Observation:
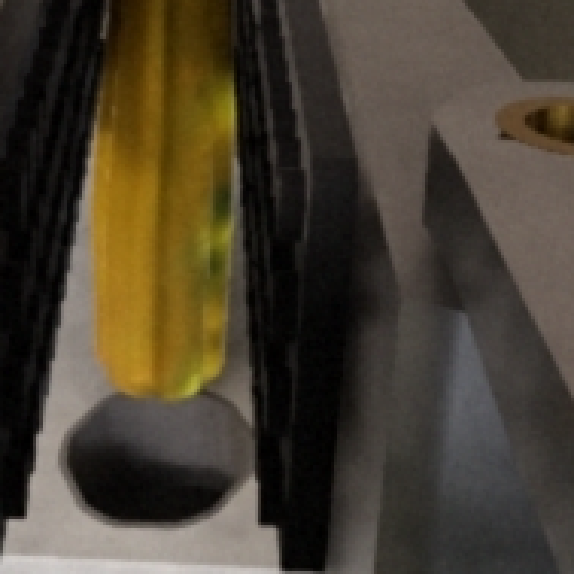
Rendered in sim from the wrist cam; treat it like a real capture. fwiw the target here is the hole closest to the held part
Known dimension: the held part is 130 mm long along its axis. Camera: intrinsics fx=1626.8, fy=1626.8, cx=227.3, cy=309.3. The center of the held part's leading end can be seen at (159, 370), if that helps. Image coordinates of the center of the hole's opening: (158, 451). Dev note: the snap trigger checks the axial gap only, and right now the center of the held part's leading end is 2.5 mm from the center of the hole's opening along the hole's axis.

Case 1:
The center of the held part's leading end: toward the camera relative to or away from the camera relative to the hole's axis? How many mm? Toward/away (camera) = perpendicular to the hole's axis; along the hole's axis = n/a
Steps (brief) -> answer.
Leading end at (159, 370), hole at (158, 451)
Gap along the axis ≈ 2.5 mm
Pushed straight in, it lands at (162, 387)
Its miss has a component of 62.9 px away from the camera
Scale that way ≈ 7.34 px/mm
Offset = 62.9 / 7.34 = 8.6 mm
Final answer: Away, 8.6 mm
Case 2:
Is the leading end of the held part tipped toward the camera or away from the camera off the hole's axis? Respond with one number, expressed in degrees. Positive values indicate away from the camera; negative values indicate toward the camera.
-2
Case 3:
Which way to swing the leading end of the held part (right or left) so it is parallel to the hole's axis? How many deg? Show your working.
Leading end at (159, 370)
30 mm back along its center line: (168, 116)
If it were straight, that would be at (126, 127)
The difference has a component of 43.0 px right
At about 11.42 px/mm, that's 43.0 / 11.42 = 3.8 mm
Its rear end leans asin(3.8 / 30) = 7° that way, so its leading end points left
Final answer: Right, 7 degrees
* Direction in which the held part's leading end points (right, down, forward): [-0.05, 0.77, 0.64]
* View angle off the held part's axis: 48 degrees
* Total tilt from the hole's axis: 8 degrees
